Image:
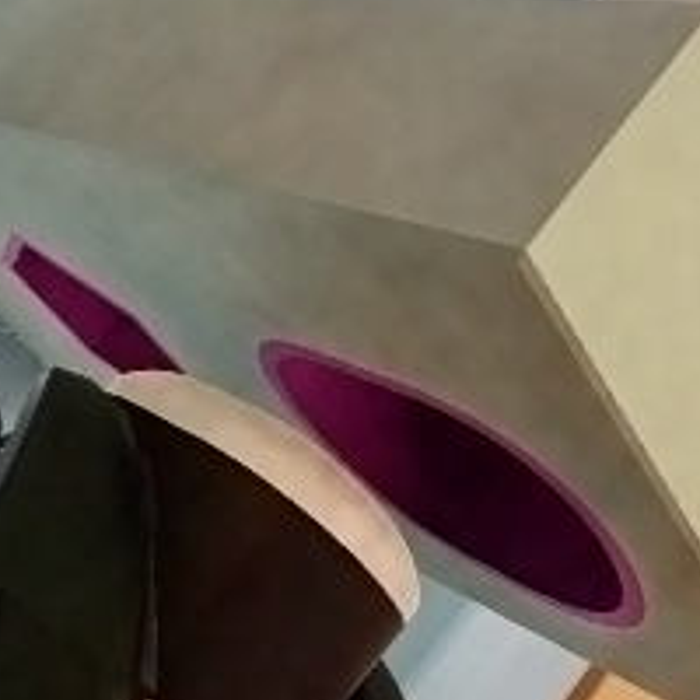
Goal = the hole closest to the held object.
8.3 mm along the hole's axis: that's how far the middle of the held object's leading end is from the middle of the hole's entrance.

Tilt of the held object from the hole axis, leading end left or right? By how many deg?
left, 1°
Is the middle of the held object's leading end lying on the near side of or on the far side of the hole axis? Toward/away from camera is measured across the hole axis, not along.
near side
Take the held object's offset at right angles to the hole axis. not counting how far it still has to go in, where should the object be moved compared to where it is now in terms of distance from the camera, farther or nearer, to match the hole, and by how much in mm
farther, 2.7 mm
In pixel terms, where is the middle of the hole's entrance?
[446, 485]
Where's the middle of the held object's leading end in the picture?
[291, 457]
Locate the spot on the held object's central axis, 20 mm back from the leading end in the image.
[168, 614]
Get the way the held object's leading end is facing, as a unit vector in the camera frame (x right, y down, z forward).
[0.61, -0.76, 0.23]
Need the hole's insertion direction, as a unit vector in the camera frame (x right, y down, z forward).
[0.62, -0.75, 0.24]
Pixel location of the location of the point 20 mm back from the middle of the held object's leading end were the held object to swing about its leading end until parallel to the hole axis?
[167, 613]
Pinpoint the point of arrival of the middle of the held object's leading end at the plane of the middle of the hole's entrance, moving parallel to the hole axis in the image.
[340, 395]
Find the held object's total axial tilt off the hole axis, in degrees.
1°
